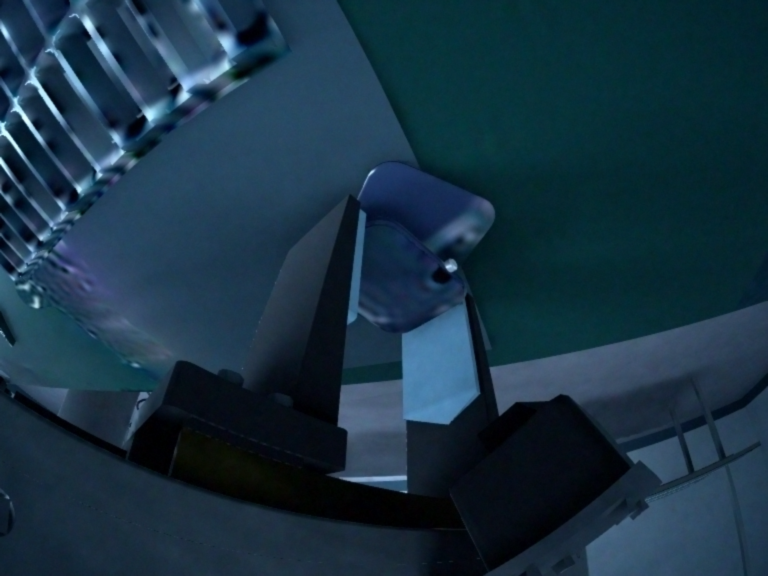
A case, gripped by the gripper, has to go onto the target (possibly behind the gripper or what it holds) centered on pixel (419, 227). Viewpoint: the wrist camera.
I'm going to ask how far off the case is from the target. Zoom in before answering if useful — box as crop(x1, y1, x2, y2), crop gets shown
crop(210, 60, 590, 440)
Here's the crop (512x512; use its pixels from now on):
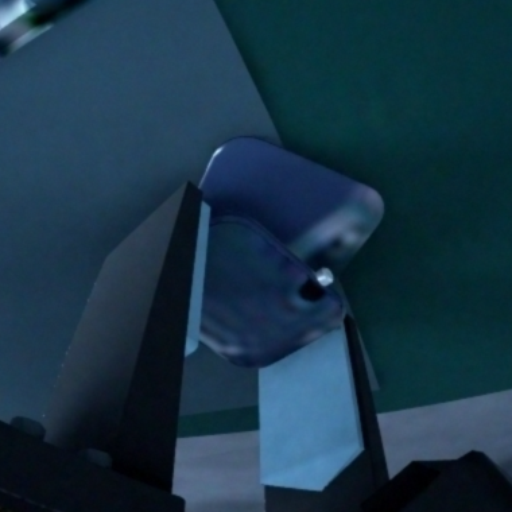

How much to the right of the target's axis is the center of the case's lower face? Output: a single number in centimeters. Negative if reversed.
-1.0

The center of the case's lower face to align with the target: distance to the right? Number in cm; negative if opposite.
1.0

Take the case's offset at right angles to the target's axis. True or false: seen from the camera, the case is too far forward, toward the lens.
False

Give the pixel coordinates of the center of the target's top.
x=282, y=225

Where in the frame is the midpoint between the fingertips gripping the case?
x=237, y=293

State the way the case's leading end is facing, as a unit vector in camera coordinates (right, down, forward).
[0.02, -0.72, 0.69]

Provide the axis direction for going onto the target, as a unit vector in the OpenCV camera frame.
[0.01, -0.72, 0.69]

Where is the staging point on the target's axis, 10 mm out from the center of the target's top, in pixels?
x=284, y=249

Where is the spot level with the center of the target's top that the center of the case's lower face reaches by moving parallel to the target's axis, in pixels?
x=246, y=248

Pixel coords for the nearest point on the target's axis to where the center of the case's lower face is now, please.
x=286, y=263
